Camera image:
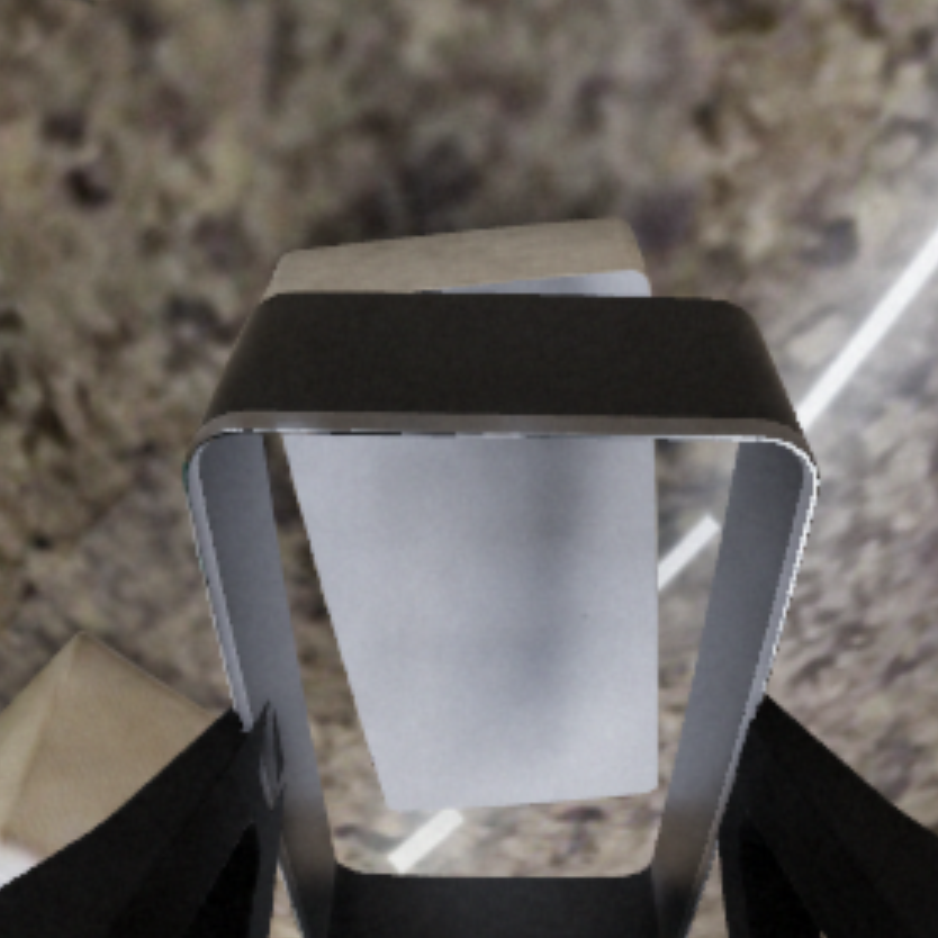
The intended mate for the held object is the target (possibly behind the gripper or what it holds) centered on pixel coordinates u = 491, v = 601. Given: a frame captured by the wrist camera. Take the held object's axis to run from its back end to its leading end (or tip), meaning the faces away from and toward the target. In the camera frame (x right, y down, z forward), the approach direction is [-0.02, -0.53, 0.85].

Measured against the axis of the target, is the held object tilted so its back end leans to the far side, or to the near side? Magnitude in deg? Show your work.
If it were straight, the held object would be seen about 46° from end-on
It's seen about 48° from end-on
Its back end leans 48 - 46 = 2° to the far side, so its leading end points to the near side
Final answer: 2 deg to the far side

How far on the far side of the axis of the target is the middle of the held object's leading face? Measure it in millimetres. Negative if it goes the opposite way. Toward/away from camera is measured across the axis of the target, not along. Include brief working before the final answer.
Leading end at [496, 668], target at [491, 601]
Gap along the axis ≈ 22.4 mm
Pushed straight on, it lands at [495, 555]
Its miss has a component of 45.3 px to the near side
Scale that way ≈ 5.2 px/mm
Offset = 45.3 / 5.2 = 8.7 mm
Final answer: -8.7

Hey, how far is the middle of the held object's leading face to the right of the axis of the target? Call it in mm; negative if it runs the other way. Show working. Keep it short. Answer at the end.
Leading end at [496, 668], target at [491, 601]
Gap along the axis ≈ 22.4 mm
Pushed straight on, it lands at [495, 555]
Its miss has a component of 4.1 px right
Scale that way ≈ 6.89 px/mm
Offset = 4.1 / 6.89 = 0.6 mm
Final answer: 0.6

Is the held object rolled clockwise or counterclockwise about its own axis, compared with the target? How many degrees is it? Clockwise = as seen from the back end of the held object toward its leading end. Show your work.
Across its leading end, its midline runs from [292, 662] to [700, 667]
Matched to the target, that would run from [296, 677] to [702, 651]
So it's rolled about 7° clockwise
Final answer: 7 deg clockwise

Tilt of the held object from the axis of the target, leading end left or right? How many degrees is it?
1 deg right

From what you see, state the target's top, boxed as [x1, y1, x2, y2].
[246, 264, 659, 813]

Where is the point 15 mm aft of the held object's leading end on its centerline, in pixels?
[495, 762]

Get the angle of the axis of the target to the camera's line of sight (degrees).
42

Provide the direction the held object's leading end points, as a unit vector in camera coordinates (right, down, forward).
[-0.01, -0.55, 0.83]
